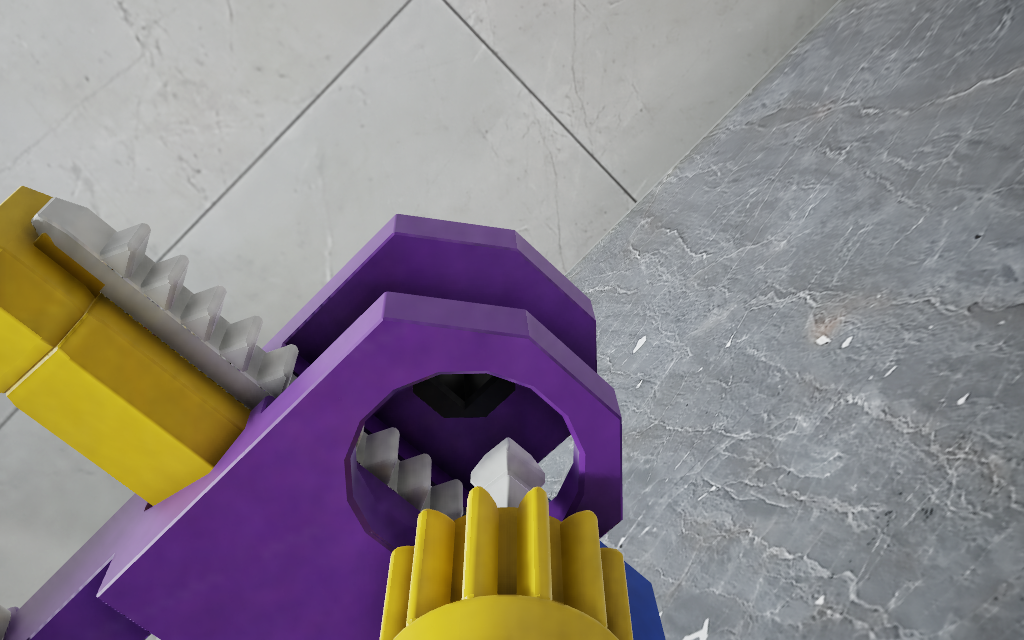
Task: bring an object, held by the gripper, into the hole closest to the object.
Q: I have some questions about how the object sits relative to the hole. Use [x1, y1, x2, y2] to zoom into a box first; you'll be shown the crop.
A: [320, 280, 660, 620]
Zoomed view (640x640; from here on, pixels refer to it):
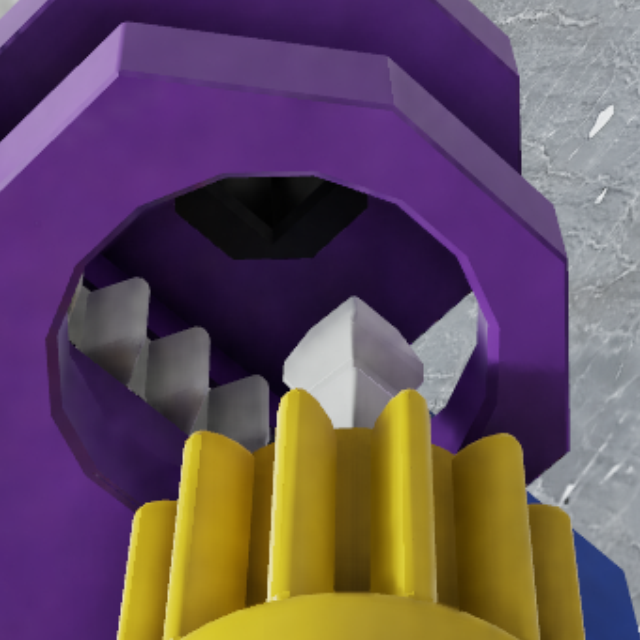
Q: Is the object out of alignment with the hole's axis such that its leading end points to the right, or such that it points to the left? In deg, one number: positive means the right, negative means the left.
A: 3.2
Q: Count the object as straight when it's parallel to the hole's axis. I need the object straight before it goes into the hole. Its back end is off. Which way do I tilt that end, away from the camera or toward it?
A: Toward the camera.
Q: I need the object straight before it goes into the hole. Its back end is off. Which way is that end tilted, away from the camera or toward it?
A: Away from the camera.
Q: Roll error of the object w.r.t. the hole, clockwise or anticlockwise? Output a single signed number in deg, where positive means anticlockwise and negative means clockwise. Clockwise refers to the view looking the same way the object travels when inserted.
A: 0.7
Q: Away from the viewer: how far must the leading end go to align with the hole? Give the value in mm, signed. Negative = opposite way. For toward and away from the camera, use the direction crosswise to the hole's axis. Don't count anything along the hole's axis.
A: -2.3
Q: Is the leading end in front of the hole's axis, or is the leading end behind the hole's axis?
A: behind
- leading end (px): (354, 329)
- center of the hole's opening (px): (270, 173)
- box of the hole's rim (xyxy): [200, 111, 339, 234]
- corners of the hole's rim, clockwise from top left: (200, 173), (270, 111), (339, 173), (269, 234)
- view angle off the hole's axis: 27.9 deg
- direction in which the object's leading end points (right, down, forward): [0.00, -0.51, 0.86]
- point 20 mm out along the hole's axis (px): (273, 309)
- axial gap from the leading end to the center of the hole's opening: 19.6 mm
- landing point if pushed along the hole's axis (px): (342, 195)
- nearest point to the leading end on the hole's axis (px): (273, 306)
